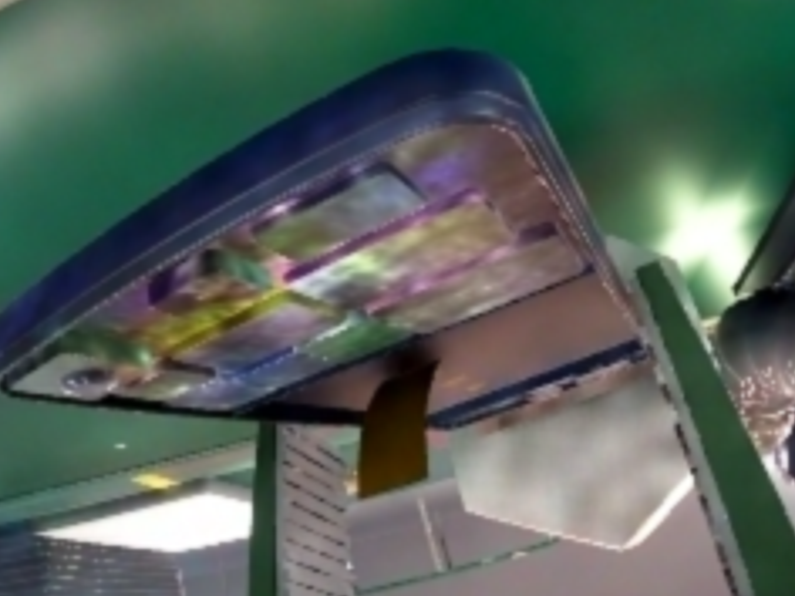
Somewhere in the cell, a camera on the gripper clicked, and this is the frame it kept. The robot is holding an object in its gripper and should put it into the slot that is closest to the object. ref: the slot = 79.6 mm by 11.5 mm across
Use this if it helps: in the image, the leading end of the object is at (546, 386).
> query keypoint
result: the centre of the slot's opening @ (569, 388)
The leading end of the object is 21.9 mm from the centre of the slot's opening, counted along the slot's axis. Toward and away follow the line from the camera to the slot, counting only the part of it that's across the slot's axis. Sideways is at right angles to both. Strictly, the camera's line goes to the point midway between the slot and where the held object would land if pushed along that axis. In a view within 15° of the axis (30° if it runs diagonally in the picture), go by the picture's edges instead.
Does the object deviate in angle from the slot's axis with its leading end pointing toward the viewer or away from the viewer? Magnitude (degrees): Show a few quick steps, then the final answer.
If it were straight, the object would be seen about 21° from end-on
It's seen about 14° from end-on
Its back end leans 21 - 14 = 7° toward the viewer, so its leading end points away from the viewer
Final answer: away, 7 degrees
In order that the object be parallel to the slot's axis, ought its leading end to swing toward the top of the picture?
no
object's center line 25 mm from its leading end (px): (527, 380)
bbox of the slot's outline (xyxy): [471, 334, 676, 438]
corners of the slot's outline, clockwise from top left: (471, 410), (665, 334), (676, 363), (478, 438)
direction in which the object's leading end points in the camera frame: [0.22, 0.18, 0.96]
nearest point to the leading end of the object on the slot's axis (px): (550, 378)
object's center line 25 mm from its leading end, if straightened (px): (519, 373)
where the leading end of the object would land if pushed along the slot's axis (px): (566, 396)
